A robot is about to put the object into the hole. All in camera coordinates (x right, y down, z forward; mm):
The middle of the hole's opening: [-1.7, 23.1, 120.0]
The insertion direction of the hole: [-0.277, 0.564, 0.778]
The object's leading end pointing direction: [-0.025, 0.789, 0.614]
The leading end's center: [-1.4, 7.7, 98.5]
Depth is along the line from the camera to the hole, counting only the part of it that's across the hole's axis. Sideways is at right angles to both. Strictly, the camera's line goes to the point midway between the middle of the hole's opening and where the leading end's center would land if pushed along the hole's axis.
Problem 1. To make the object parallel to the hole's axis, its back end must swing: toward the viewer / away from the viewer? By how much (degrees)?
Toward, 9°
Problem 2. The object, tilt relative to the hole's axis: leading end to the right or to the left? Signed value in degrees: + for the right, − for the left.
20
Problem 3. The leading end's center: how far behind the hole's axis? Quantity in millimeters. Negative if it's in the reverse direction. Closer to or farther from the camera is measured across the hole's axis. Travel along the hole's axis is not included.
-3.3
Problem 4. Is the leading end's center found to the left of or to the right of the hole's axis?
Left
